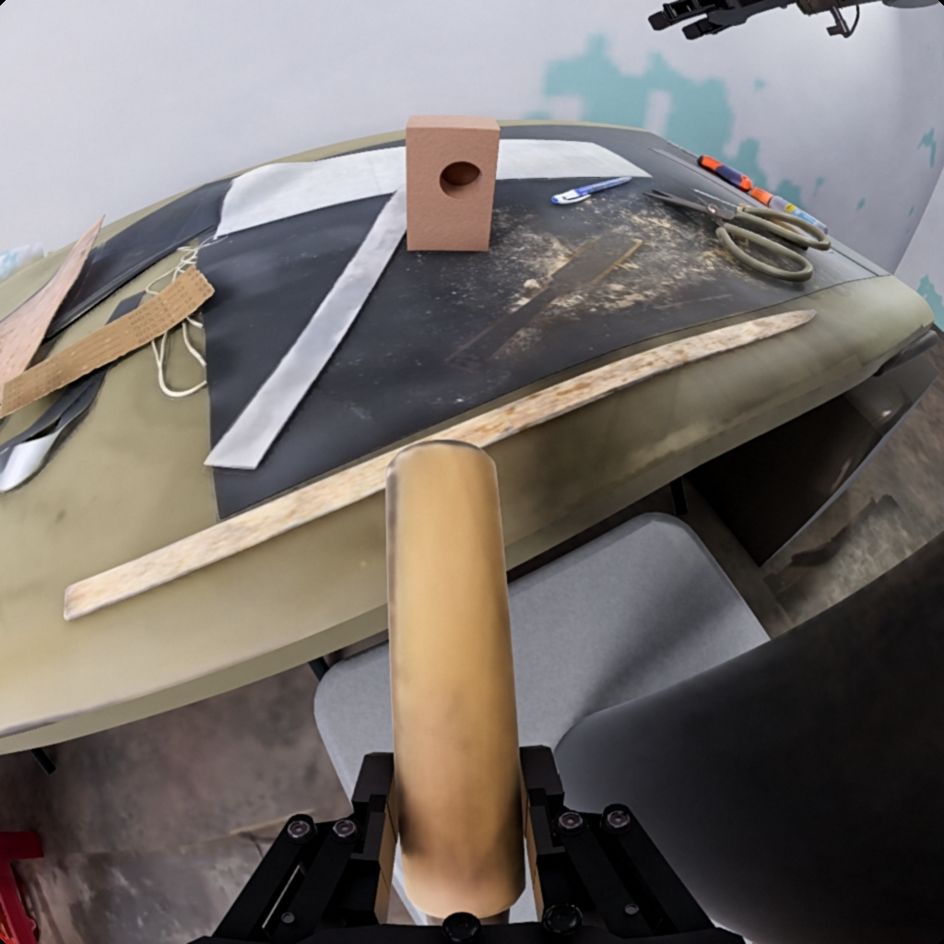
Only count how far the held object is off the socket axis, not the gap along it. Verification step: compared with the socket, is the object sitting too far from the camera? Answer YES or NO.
NO

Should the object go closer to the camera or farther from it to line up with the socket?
Farther

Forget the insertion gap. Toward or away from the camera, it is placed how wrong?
Too much toward the camera

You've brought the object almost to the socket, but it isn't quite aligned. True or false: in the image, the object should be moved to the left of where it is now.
False

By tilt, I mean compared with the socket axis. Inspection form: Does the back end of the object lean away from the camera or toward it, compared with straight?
The back end leans 9° away from the camera.
